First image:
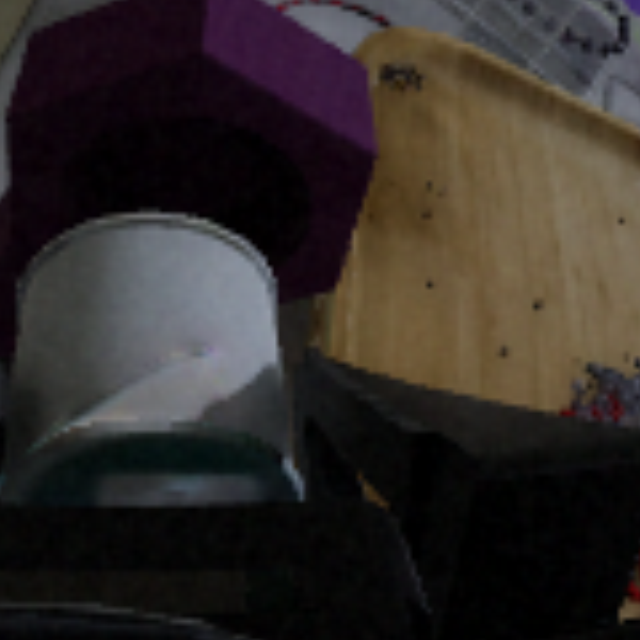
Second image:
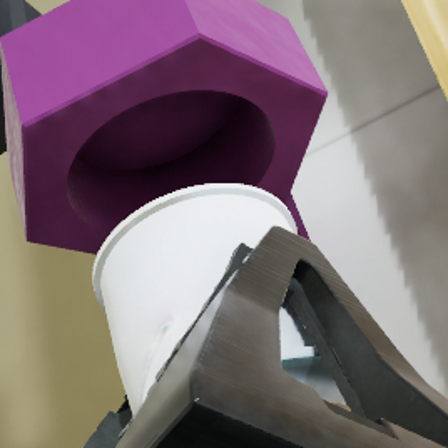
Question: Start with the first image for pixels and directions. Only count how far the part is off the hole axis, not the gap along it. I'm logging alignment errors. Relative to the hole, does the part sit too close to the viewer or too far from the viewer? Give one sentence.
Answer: It sits too far from the viewer.
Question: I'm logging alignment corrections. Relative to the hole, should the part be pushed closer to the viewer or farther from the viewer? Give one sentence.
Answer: It should be pushed closer to the viewer.
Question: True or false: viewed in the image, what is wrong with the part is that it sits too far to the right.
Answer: False
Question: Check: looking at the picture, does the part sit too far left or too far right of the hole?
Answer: Too far left
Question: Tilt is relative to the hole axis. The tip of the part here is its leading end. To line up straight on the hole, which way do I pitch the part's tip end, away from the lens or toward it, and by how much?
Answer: Toward the lens, 5°
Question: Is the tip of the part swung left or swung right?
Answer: It's swung left.
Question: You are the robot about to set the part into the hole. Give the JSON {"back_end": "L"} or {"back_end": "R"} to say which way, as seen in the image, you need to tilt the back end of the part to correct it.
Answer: {"back_end": "L"}
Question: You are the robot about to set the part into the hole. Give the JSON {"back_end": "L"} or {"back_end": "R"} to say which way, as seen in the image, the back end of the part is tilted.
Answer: {"back_end": "R"}
